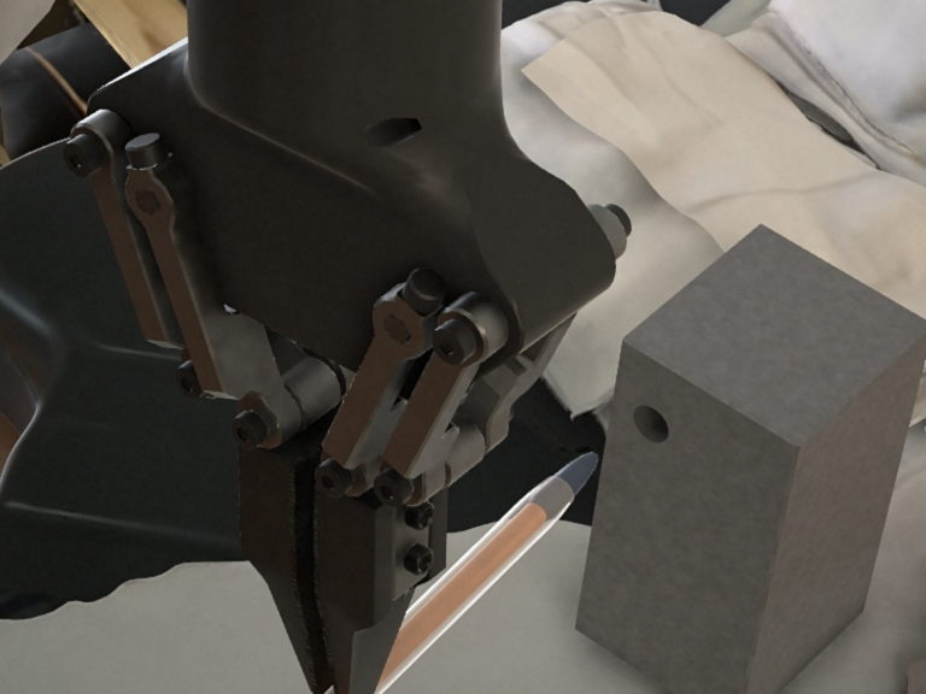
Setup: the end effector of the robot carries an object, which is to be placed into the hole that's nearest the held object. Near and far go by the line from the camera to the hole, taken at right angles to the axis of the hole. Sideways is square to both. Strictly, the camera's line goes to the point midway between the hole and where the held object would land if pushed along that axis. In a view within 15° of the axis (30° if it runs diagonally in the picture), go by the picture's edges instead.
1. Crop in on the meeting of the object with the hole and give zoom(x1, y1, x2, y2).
zoom(480, 330, 740, 590)
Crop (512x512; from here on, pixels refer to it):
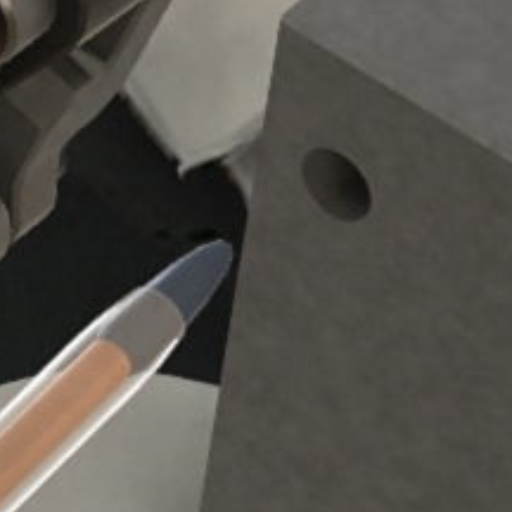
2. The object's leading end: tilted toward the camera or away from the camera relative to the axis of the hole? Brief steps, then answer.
If it were straight, the object would be seen about 53° from end-on
It's seen about 57° from end-on
Its rear end leans 57 - 53 = 4° away from the camera, so its leading end points toward the camera
Answer: toward
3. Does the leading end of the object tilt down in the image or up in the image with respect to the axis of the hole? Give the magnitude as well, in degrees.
up, 3°
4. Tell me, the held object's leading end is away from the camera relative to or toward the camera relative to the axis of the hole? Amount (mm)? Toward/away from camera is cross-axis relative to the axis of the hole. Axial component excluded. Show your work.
Leading end at [227, 245], hole at [336, 184]
Gap along the axis ≈ 17.2 mm
Pushed straight in, it lands at [333, 155]
Its miss has a component of 16.9 px toward the camera
Scale that way ≈ 6.26 px/mm
Offset = 16.9 / 6.26 = 2.7 mm
Answer: toward, 2.7 mm
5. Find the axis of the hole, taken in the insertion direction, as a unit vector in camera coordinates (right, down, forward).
[0.63, -0.50, 0.60]
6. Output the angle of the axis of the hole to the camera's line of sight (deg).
52°
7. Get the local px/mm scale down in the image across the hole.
10.1
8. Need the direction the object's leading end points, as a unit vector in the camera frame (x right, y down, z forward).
[0.62, -0.57, 0.54]
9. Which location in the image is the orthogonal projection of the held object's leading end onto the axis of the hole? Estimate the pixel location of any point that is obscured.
[231, 275]
